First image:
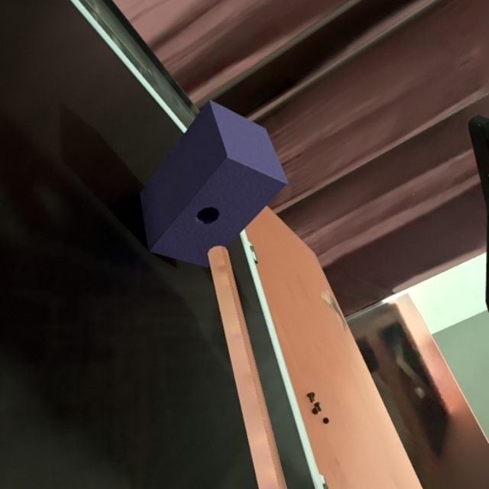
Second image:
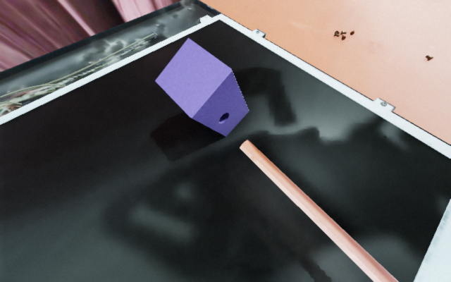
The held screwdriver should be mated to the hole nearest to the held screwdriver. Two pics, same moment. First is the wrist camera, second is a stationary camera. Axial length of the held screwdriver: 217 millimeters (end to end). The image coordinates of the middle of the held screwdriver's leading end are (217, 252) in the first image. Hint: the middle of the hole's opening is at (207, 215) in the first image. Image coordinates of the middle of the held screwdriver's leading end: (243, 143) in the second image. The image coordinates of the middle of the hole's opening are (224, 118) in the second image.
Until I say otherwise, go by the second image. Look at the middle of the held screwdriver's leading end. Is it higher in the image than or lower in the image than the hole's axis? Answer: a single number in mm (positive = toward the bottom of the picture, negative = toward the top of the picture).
+2.9
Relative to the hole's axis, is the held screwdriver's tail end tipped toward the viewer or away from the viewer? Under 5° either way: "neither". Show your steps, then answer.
If it were straight, the held screwdriver would be seen about 78° from end-on
It's seen about 77° from end-on
Its tail end leans 78 - 77 = 1° toward the viewer, so its leading end points away from the viewer
Answer: neither
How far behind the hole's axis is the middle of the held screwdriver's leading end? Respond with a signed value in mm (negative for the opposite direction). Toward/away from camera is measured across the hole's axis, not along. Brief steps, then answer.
The second image: leading end at (243, 143), hole at (224, 118)
The first image: leading end at (217, 252), hole at (207, 215)
Let g be the gap along the axis, d the offset away from the second image's camera, and s the offset downward in the second image
s ≈ 2.9 mm
In the second image it looks 16.1 mm out along the axis: 0.9 g + 0.43 d - 0.01 s = 16.1
In the first image it looks 0.0 mm across the axis (right is positive): -0.72 d - 0.7 s = 0.0
Solving: g = 19.3 mm, d = -2.8 mm
Answer: -2.8
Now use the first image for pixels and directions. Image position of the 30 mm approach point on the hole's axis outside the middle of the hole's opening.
(226, 287)
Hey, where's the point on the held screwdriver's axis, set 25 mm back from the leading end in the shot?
(235, 320)
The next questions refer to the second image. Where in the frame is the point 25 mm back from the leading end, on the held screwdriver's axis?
(282, 182)
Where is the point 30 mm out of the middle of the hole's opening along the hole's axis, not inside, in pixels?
(263, 154)
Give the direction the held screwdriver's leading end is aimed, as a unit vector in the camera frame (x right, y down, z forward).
[-0.66, -0.68, 0.34]
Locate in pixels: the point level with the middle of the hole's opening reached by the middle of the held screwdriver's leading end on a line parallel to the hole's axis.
(219, 120)
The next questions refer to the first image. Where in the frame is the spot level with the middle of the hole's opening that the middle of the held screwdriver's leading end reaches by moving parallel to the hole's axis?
(205, 207)
